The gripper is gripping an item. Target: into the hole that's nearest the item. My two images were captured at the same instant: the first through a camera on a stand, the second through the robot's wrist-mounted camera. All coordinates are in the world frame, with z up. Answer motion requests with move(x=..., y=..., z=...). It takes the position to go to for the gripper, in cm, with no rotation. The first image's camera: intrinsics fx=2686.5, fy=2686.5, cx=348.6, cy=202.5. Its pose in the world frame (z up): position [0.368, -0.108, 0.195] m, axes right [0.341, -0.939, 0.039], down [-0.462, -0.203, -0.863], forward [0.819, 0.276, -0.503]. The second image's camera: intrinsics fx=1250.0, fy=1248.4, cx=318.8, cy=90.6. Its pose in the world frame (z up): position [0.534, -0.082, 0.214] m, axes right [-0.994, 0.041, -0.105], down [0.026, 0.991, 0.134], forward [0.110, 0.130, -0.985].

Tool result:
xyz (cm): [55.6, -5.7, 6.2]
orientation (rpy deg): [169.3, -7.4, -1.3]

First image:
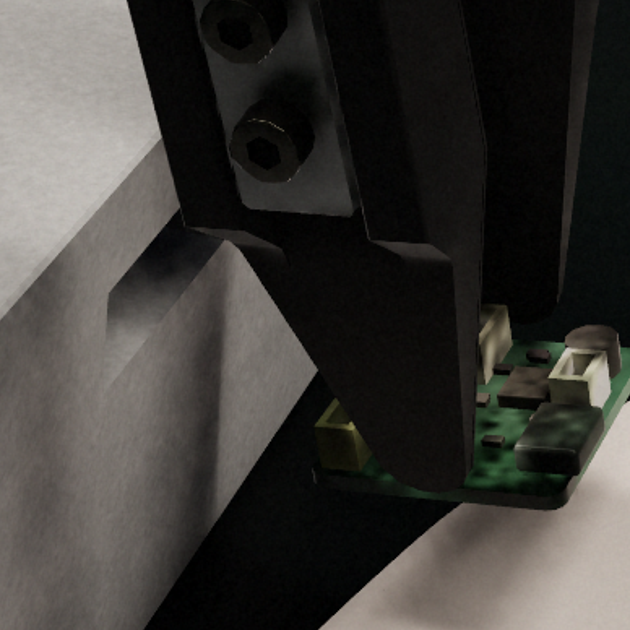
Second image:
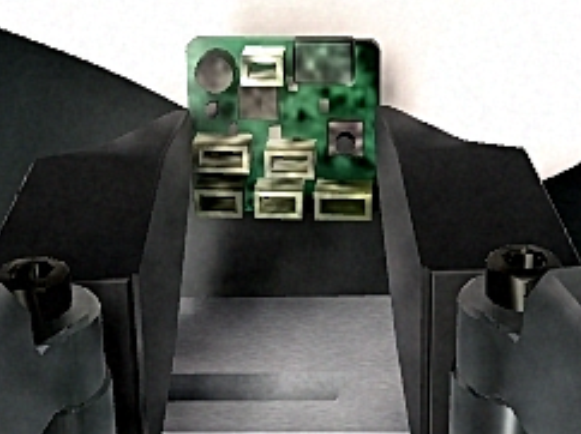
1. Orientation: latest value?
[169.3, -7.4, -1.3]
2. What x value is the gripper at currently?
55.6
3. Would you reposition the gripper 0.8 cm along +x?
move(x=56.4, y=-5.7, z=6.2)
